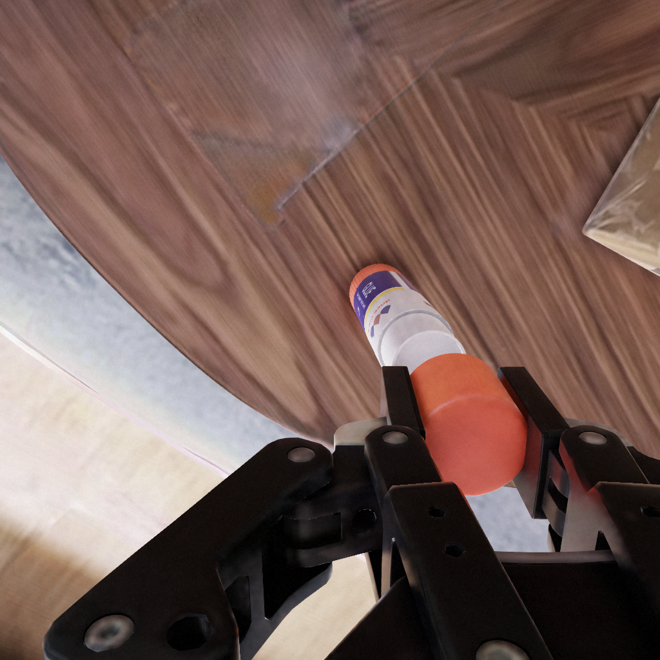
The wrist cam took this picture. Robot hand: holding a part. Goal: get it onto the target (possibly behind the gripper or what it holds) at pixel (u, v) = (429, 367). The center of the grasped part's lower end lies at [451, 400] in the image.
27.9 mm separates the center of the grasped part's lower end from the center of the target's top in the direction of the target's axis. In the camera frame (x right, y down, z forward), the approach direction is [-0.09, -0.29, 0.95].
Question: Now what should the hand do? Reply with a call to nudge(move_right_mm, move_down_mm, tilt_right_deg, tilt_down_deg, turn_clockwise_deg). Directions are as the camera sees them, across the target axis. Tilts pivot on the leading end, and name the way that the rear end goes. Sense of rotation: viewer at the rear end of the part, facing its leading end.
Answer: nudge(1.2, 1.2, 4, -1, 0)
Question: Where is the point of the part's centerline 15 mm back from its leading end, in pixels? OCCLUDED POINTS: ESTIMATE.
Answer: [463, 426]
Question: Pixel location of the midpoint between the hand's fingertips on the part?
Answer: [450, 399]
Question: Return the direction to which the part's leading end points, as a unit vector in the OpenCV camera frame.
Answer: [-0.01, -0.32, 0.95]
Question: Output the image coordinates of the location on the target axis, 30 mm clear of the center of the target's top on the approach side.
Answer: [457, 407]
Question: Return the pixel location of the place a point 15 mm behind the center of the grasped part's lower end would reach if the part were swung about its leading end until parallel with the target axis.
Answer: [468, 424]
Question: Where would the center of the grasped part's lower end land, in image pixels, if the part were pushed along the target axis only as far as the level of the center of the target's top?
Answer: [426, 363]
